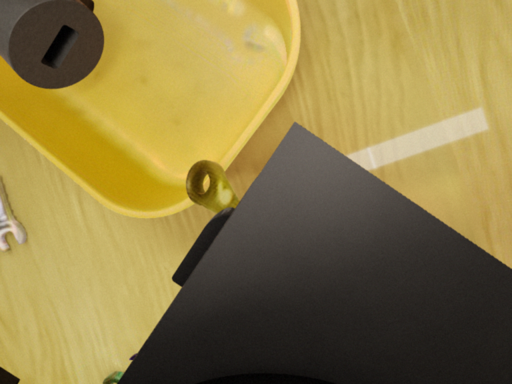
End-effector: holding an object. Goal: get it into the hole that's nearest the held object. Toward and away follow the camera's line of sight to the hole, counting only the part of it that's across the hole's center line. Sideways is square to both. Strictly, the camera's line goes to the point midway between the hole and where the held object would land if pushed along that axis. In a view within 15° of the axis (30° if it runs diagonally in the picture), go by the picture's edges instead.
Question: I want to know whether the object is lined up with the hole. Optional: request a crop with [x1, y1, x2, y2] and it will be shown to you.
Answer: [0, 0, 300, 300]
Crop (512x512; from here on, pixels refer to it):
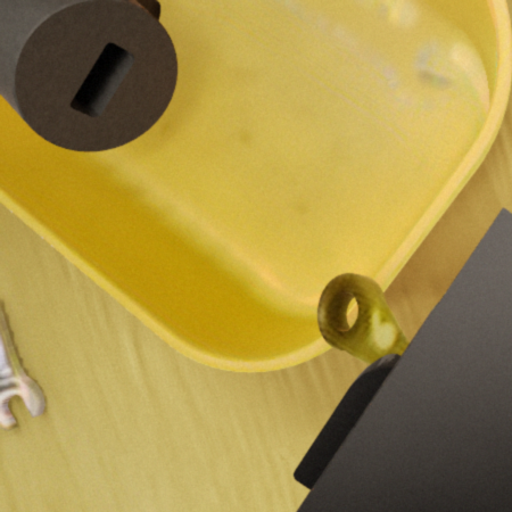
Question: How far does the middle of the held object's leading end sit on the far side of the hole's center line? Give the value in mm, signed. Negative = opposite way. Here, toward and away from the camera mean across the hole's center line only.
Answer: 0
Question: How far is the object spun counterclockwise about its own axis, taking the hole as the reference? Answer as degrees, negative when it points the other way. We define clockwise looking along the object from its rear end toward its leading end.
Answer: 9
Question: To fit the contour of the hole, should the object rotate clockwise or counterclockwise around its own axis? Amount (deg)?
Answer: Clockwise, 9 degrees
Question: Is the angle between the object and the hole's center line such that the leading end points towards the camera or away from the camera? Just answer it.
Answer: Away
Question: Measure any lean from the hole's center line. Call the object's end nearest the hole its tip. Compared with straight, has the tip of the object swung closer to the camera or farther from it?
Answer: farther
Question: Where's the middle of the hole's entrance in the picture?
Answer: (103, 81)
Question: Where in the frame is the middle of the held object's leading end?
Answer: (330, 291)
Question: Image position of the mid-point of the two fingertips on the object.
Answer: (493, 454)
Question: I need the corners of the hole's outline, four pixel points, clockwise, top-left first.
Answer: (108, 40), (137, 56), (98, 119), (68, 106)
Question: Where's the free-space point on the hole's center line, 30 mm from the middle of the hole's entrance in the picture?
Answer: (149, 127)
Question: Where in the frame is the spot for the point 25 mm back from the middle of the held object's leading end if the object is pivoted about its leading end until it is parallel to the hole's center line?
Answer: (385, 345)
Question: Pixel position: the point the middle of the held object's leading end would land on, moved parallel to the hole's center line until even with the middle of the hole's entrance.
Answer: (111, 75)
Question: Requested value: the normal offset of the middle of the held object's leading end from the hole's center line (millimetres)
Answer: 3 mm
